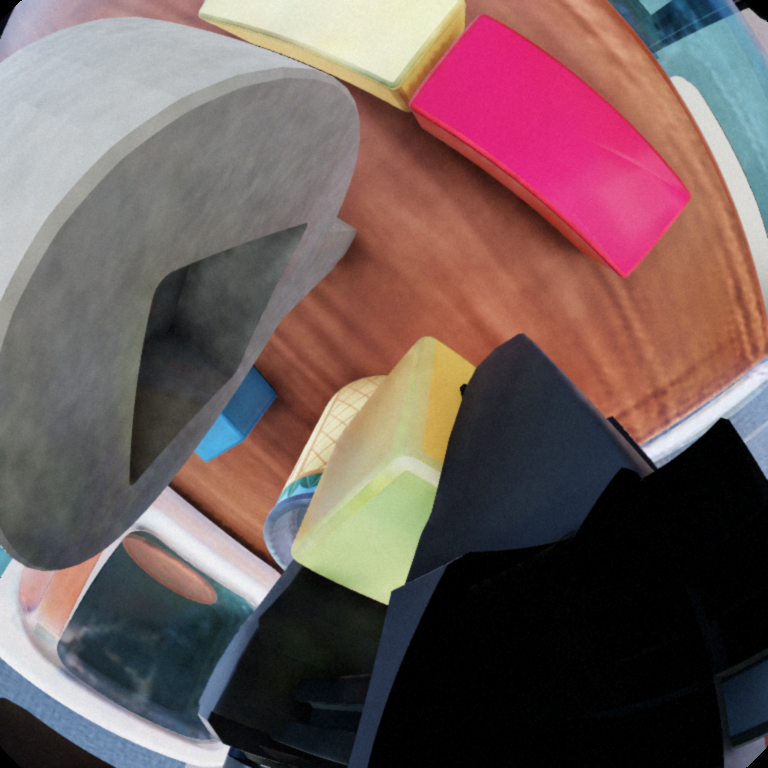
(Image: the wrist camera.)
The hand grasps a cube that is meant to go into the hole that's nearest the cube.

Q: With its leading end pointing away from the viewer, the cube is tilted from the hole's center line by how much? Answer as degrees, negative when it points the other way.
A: -1
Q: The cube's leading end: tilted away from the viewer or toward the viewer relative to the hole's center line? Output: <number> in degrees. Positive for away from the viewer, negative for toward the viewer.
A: -1
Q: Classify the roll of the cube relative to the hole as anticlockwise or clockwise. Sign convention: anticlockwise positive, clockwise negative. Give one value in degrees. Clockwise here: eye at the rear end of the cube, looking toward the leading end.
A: 0
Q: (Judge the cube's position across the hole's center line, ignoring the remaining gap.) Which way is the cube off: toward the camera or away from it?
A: Away from the camera, 2.1 mm.
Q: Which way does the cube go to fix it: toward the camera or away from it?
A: Toward the camera, 2.1 mm.
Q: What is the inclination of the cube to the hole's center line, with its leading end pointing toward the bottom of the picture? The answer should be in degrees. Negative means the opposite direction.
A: 0
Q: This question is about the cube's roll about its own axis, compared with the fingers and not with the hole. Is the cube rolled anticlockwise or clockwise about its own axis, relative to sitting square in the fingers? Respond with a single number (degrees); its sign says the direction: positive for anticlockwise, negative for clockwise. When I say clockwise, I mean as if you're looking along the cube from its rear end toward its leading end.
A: -1
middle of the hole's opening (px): (213, 346)
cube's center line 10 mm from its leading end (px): (411, 474)
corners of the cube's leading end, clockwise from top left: (425, 327), (400, 451), (283, 559), (336, 435)
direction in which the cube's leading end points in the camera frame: [-0.82, -0.55, -0.17]
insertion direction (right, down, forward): [-0.82, -0.54, -0.16]
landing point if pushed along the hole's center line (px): (216, 349)
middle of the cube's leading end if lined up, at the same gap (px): (358, 441)
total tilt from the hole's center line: 1°
